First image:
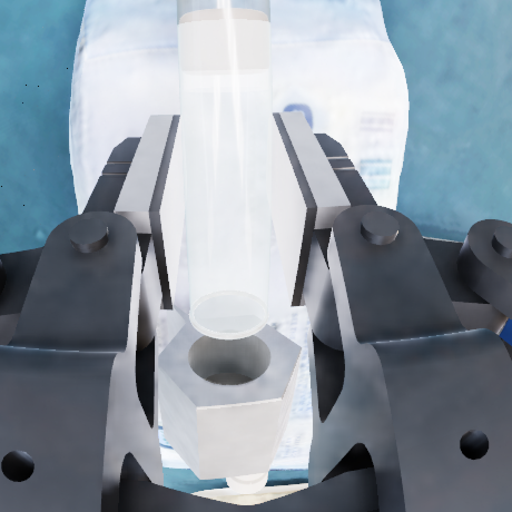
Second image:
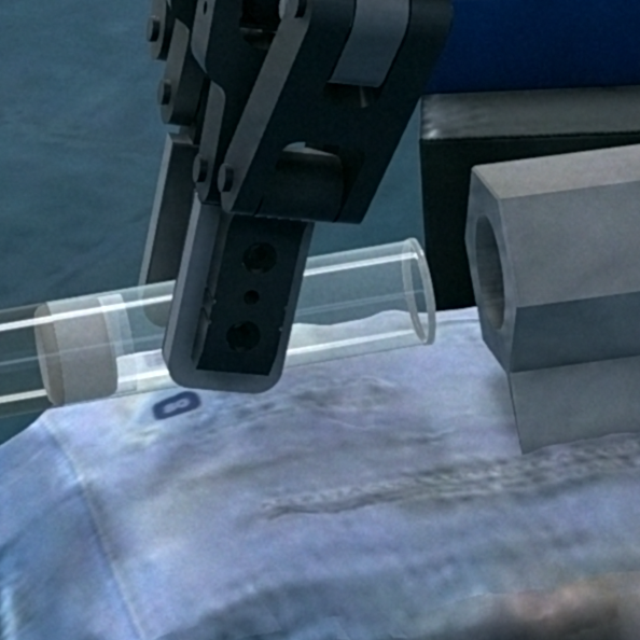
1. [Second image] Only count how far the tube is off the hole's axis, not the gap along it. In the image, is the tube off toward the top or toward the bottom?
Bottom

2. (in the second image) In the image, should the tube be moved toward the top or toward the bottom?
Top

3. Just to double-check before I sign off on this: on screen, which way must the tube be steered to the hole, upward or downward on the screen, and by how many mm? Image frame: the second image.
Upward, 2.0 mm

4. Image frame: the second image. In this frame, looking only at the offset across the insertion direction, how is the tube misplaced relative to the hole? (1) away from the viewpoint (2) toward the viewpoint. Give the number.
1

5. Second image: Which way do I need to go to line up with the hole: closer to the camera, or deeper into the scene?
Closer to the camera.

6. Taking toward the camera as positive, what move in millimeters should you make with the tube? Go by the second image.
0.7 mm

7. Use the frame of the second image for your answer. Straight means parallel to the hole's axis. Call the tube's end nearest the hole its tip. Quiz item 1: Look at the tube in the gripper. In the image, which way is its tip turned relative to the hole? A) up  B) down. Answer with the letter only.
A

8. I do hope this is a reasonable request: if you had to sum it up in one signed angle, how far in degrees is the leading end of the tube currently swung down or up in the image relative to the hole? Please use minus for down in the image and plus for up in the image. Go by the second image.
+2°

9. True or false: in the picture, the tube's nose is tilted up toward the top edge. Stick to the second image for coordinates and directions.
True
